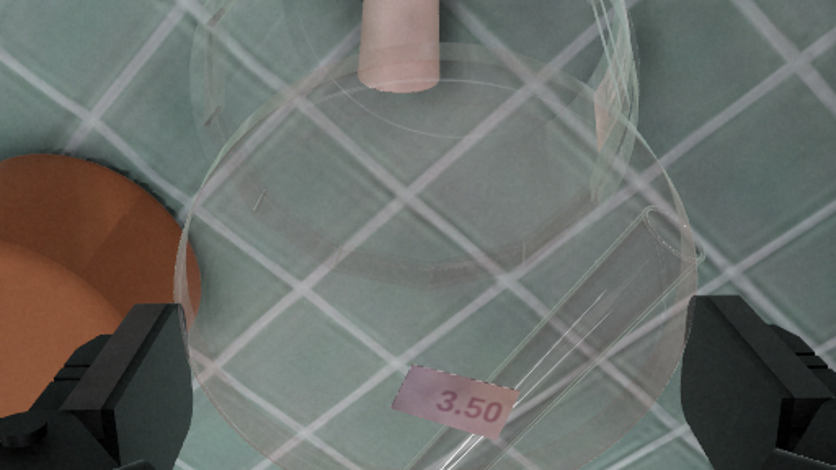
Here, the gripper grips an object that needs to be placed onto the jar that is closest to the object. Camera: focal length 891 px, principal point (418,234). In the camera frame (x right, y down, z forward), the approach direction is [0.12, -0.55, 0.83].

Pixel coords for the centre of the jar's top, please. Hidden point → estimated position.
(408,118)
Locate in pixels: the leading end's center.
(434,283)
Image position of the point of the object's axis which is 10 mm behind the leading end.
(437,316)
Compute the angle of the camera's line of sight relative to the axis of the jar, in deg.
27°
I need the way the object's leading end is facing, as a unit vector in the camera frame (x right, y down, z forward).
[-0.02, -0.47, 0.88]
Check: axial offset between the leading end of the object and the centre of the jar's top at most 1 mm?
no
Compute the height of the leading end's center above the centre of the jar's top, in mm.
20.2 mm
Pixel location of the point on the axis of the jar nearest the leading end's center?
(390,175)
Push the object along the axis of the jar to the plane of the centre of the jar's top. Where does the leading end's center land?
(446,219)
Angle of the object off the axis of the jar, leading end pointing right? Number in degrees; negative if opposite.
-7
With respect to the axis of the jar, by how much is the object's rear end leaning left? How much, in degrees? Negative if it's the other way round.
-7
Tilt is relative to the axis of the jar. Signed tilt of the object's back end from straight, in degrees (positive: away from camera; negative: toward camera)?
-7°
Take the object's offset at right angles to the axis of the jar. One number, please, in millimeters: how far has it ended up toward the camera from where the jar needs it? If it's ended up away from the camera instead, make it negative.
-18.6 mm
